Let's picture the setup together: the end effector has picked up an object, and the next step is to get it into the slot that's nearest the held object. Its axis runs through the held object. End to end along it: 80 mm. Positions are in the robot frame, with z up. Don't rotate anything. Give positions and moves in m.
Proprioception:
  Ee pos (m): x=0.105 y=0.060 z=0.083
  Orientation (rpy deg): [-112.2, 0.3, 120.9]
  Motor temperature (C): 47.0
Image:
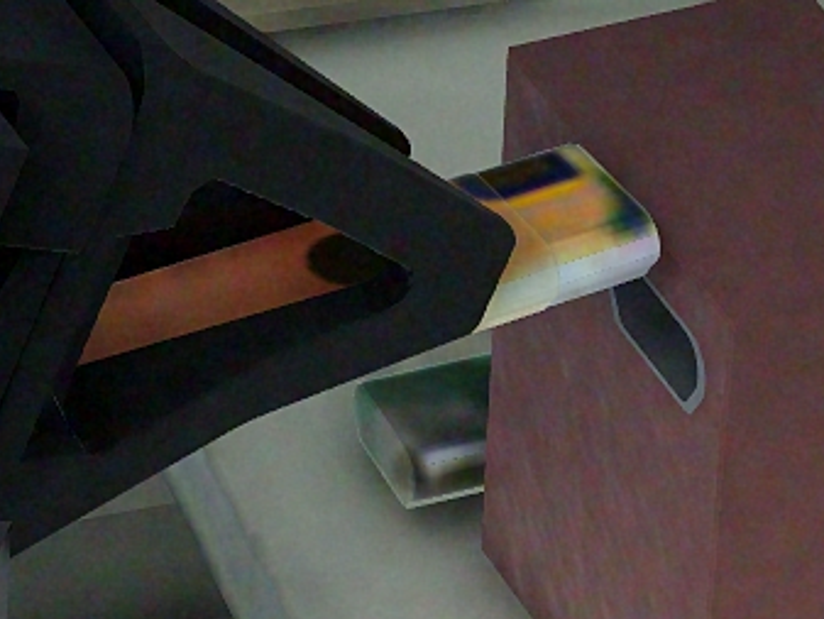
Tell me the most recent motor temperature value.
47.0 C
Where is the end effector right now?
x=0.105 y=0.060 z=0.083
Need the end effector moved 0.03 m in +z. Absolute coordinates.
x=0.105 y=0.060 z=0.113
